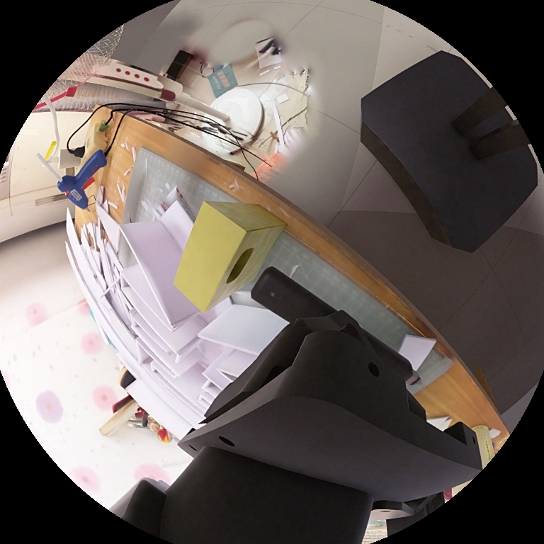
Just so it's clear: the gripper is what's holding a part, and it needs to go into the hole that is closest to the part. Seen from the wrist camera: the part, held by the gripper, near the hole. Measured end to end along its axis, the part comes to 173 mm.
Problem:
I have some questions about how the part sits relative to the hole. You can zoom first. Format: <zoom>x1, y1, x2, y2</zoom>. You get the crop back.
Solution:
<zoom>160, 220, 310, 370</zoom>
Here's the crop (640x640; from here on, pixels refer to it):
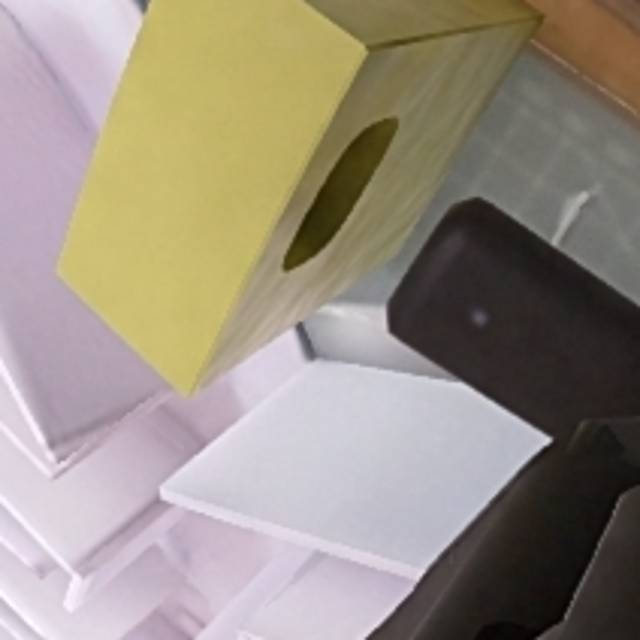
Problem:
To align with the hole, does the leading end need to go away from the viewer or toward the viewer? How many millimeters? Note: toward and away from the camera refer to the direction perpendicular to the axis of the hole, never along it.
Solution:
5 mm toward
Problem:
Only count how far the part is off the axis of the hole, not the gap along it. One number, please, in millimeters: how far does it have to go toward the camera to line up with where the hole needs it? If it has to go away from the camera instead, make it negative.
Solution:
+5 mm
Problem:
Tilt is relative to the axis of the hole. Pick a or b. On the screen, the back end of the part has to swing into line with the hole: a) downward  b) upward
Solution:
a
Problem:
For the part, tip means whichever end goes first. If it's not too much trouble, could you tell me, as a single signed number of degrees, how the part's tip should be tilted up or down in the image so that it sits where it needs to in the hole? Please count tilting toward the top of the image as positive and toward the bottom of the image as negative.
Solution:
+4°
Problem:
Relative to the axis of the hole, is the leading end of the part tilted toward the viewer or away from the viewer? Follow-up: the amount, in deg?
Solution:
8 degrees toward
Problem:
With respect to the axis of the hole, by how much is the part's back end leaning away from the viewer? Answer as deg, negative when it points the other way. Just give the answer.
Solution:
+8
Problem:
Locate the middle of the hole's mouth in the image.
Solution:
(340, 195)
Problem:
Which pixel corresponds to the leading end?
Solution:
(418, 255)
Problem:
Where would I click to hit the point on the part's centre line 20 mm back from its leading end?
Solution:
(533, 332)
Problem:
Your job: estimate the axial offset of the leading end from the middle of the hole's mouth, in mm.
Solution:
13
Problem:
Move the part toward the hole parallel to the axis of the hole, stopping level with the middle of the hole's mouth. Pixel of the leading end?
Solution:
(349, 200)
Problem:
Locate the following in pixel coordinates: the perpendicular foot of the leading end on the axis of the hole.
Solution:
(412, 252)
